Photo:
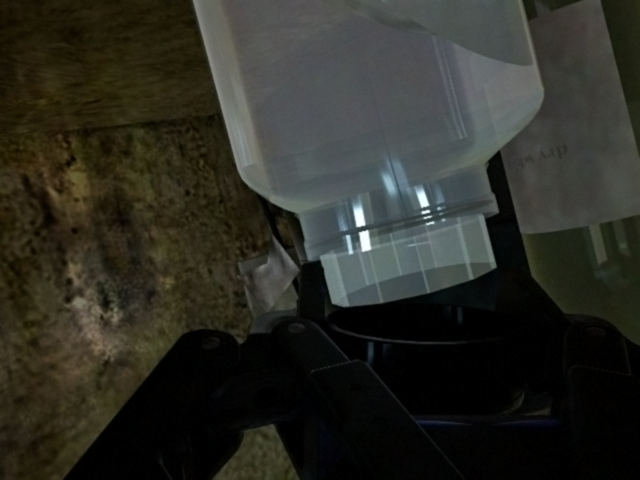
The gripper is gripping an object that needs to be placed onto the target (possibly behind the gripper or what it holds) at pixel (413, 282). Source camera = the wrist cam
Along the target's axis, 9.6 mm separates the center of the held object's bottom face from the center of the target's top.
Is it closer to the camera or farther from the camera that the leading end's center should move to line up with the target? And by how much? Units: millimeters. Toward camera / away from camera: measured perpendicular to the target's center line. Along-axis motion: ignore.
farther, 7.4 mm

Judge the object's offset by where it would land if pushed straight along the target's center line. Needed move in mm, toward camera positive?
-7.4 mm

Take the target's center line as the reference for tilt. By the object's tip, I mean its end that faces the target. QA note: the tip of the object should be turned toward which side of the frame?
Left

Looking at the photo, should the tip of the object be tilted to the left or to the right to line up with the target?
To the left.

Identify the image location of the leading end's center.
(420,319)

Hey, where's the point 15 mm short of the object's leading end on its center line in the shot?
(420,372)

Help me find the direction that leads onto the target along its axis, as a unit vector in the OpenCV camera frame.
[-0.25, -0.97, -0.02]

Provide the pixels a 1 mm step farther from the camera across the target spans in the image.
0.5

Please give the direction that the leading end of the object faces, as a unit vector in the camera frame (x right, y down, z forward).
[-0.01, -1.00, -0.06]

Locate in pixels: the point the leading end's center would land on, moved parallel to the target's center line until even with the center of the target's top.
(411,286)
